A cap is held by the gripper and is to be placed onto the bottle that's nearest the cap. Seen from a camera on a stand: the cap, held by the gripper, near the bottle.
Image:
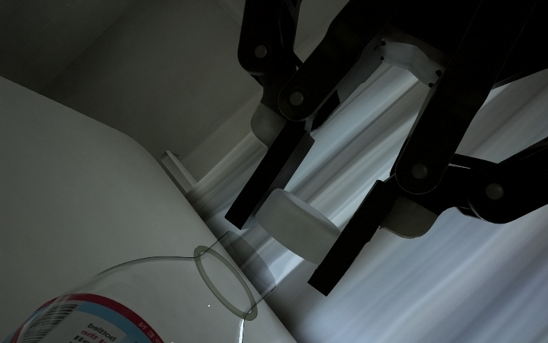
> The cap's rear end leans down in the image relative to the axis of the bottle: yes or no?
no

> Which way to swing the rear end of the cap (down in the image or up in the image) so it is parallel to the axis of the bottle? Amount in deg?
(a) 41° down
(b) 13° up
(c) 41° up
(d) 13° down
d

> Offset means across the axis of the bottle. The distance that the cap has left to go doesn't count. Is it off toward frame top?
No

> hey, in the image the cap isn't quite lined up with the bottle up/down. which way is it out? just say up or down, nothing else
down

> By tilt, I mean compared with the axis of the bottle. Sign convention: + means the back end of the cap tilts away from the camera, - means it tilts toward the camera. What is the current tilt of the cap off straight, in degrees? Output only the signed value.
-5

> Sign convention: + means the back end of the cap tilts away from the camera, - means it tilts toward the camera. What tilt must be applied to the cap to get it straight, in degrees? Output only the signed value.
+5

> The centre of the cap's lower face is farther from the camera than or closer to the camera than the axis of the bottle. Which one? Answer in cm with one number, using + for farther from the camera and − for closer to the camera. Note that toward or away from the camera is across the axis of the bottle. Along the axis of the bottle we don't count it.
1.05

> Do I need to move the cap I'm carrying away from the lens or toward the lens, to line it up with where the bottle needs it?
I need to move it toward the lens.
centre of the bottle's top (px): (251, 258)
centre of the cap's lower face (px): (289, 238)
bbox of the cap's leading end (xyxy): [254, 213, 325, 265]
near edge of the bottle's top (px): (243, 264)
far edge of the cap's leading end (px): (294, 231)
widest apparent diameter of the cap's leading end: 86 px
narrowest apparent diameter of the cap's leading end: 18 px
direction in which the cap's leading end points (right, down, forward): [-0.56, 0.82, 0.08]
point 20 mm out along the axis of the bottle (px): (300, 215)
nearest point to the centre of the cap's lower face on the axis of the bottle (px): (279, 233)
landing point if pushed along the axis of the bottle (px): (263, 261)
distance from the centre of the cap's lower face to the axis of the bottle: 1.10 cm
